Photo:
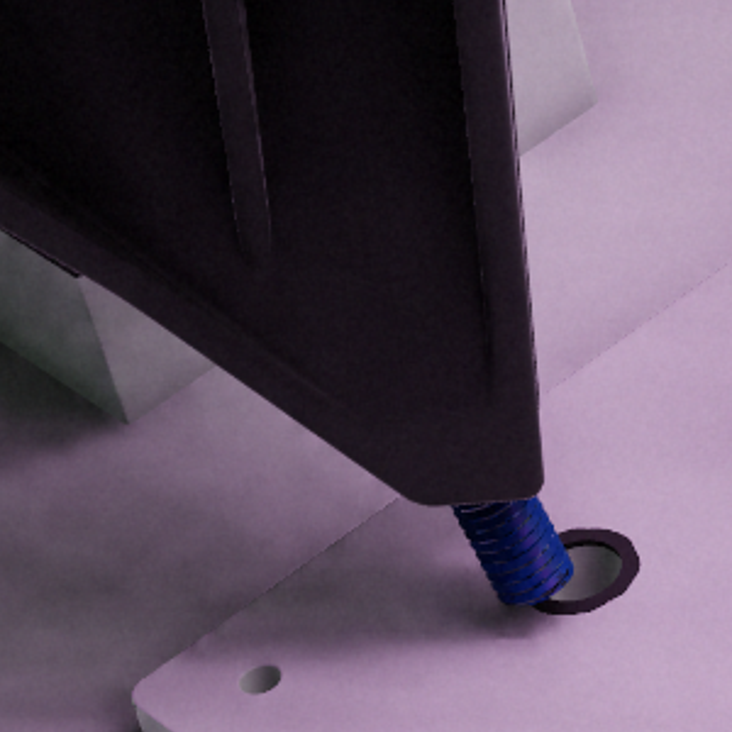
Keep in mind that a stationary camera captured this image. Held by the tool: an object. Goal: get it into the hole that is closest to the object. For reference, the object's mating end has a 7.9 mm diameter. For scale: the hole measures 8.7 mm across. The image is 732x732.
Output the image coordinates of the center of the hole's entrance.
(577, 570)

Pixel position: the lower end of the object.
(536, 583)

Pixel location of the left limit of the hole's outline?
(533, 583)

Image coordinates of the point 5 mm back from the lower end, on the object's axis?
(515, 542)

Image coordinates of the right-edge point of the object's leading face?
(574, 565)

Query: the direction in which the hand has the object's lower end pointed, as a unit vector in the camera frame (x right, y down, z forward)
[0.41, 0.80, 0.44]

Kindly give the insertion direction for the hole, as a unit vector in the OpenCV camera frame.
[0.23, 0.77, 0.59]

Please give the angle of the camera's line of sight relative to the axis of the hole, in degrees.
50

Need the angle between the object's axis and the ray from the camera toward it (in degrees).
61

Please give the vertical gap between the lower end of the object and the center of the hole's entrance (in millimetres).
4.0

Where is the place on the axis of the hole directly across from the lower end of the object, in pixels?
(568, 539)

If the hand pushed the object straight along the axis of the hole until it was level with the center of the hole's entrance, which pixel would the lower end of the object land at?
(546, 614)

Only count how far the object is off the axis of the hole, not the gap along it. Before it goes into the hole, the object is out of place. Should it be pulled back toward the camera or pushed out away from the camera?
Pushed out

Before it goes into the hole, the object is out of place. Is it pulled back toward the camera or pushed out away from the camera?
Pulled back

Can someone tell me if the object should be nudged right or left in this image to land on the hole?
It should be nudged right.

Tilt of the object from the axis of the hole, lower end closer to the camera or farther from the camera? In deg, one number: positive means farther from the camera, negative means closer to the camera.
-10

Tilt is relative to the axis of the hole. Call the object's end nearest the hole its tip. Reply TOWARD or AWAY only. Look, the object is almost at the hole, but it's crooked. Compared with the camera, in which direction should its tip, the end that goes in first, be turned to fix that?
AWAY

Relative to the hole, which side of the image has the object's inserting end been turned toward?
Right
